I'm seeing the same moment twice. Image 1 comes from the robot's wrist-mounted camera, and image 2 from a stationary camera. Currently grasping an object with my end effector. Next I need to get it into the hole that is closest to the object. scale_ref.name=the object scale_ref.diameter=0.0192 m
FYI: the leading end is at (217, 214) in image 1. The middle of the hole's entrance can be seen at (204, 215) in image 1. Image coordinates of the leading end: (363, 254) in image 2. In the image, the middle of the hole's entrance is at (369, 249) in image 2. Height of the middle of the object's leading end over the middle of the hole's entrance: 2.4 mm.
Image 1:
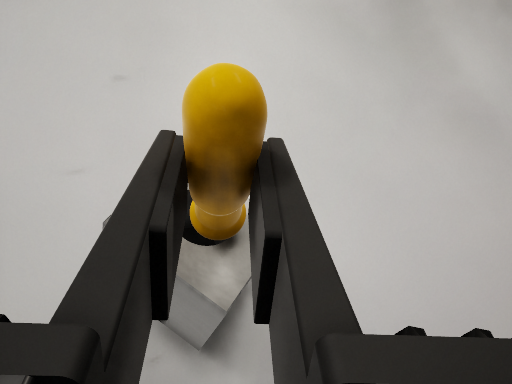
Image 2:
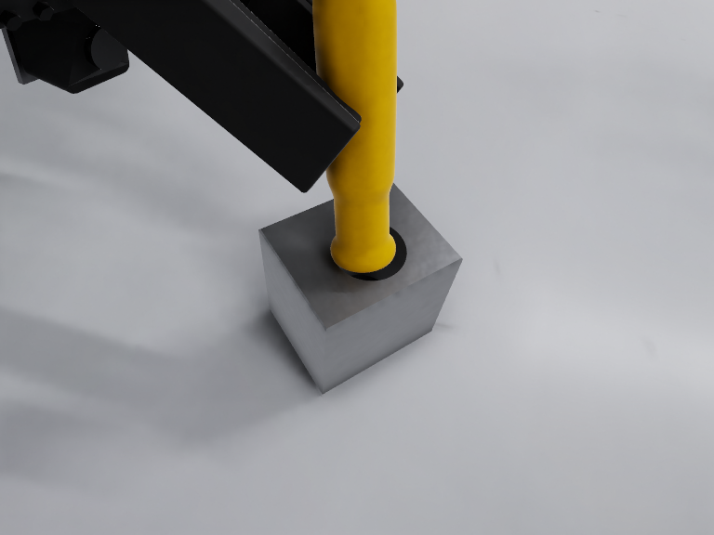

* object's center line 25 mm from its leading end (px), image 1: (219, 187)
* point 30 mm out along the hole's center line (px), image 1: (223, 165)
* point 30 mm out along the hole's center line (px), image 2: (380, 178)
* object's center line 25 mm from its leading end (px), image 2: (360, 180)
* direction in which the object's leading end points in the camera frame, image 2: [0.04, 0.76, 0.65]
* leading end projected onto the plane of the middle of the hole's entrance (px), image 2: (362, 258)
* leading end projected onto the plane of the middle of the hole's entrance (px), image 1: (216, 217)

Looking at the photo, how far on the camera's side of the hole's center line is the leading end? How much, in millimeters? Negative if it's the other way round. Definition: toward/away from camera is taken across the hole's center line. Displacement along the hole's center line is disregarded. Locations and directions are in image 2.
4

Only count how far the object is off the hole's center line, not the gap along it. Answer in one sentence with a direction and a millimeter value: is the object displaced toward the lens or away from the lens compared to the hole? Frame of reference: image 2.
It is displaced 4 mm toward the lens.

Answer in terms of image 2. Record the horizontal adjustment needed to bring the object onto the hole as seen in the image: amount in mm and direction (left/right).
2 mm right

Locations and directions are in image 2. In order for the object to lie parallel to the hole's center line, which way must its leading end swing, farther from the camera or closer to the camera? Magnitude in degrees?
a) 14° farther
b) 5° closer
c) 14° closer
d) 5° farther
a

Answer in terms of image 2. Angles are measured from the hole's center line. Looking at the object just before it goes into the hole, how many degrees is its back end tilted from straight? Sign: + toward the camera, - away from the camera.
-14°

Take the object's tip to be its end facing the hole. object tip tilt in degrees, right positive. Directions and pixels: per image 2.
8

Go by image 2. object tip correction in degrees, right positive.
-8

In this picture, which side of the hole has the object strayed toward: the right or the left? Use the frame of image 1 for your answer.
It has strayed toward the right.
